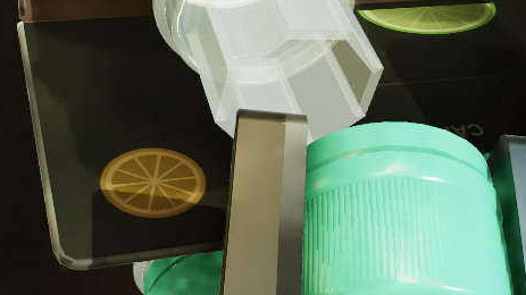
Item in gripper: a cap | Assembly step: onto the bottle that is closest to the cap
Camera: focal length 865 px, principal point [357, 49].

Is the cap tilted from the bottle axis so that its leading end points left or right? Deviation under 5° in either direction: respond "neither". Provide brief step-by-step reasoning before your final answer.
Leading end at [384, 187]
10 mm back along its center line: [390, 265]
If it were straight, that would be at [418, 257]
The difference has a component of 28.0 px left
At about 9.33 px/mm, that's 28.0 / 9.33 = 3.0 mm
Its back end leans asin(3.0 / 10) = 17° that way, so its leading end points right
Final answer: right
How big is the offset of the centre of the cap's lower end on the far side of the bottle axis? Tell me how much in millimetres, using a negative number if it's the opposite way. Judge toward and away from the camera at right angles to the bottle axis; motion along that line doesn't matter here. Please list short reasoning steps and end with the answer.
Leading end at [384, 187], bottle at [300, 94]
Gap along the axis ≈ 9.7 mm
Pushed straight on, it lands at [355, 128]
Its miss has a component of 54.0 px to the far side
Scale that way ≈ 5.52 px/mm
Offset = 54.0 / 5.52 = 9.8 mm
Final answer: 9.8
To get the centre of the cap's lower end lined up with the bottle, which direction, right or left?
left
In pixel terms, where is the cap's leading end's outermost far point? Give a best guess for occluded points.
[407, 241]
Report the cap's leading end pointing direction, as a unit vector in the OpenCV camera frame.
[-0.05, -0.72, 0.69]
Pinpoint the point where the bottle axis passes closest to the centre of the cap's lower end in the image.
[327, 155]
